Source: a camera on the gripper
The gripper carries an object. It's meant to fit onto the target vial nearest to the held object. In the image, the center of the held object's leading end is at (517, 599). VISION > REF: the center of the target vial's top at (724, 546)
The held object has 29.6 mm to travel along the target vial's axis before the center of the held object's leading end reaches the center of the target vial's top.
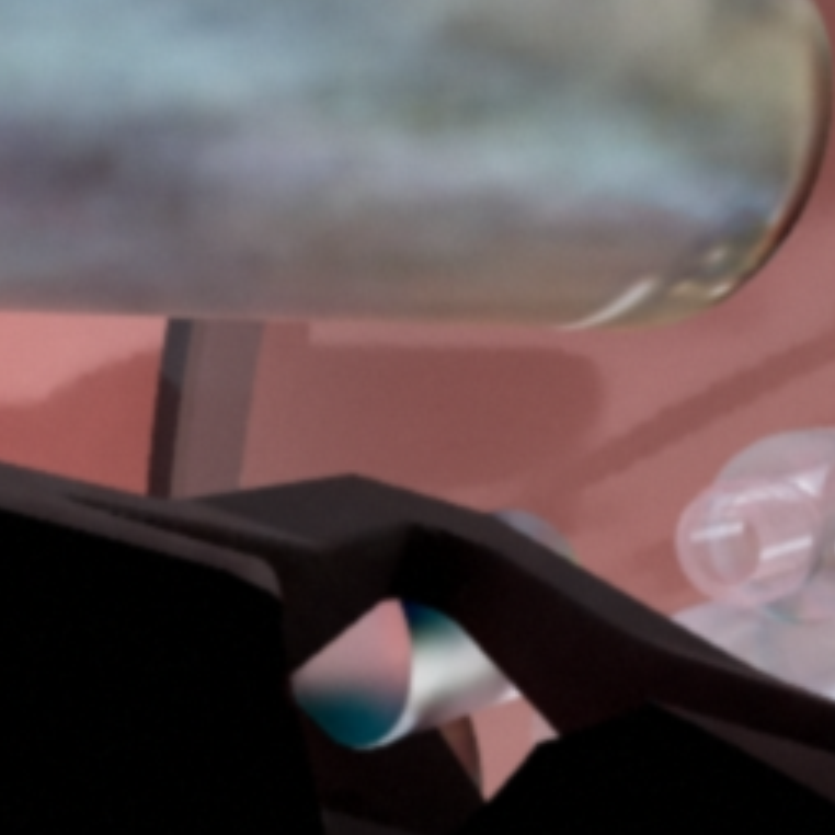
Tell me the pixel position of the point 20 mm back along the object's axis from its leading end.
(355, 638)
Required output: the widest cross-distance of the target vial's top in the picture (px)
116 px
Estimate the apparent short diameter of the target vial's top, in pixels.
100 px
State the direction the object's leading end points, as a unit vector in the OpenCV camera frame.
[0.72, -0.05, 0.69]
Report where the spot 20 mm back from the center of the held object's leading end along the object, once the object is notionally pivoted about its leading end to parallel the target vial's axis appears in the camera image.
(357, 638)
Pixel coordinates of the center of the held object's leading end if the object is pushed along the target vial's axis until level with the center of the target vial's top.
(687, 557)
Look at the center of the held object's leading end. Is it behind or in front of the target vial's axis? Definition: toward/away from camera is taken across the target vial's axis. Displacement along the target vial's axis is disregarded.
behind
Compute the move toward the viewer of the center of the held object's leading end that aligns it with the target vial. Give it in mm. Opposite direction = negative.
4.8
